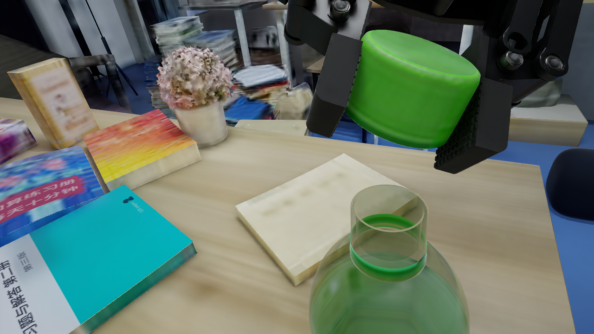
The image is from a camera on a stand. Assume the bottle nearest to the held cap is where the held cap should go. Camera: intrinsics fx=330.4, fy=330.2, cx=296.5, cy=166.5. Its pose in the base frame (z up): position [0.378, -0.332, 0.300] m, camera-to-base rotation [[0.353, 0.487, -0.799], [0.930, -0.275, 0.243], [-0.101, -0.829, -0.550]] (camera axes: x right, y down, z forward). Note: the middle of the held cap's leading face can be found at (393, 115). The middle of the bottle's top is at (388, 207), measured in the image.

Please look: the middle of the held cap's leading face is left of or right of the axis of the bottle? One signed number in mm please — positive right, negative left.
-0.3
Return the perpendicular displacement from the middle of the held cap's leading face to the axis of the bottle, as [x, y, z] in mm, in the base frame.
[-1.2, 1.2, 0.0]
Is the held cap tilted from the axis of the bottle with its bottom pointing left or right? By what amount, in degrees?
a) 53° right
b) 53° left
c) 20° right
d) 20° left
d
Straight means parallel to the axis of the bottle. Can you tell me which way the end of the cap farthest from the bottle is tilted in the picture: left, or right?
Right
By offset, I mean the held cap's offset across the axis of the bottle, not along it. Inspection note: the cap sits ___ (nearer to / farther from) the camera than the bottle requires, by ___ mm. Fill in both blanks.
Nearer to, 1.7 mm
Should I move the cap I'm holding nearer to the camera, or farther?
I should move it farther.
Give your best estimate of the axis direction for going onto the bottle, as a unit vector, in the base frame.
[0.00, 0.00, -1.00]
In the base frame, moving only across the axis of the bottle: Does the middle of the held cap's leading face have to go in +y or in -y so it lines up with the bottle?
+y
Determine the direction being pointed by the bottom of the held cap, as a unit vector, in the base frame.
[-0.19, -0.29, -0.94]
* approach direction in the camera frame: [0.10, 0.83, 0.55]
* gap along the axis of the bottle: 33.8 mm
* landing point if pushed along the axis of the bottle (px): (387, 210)
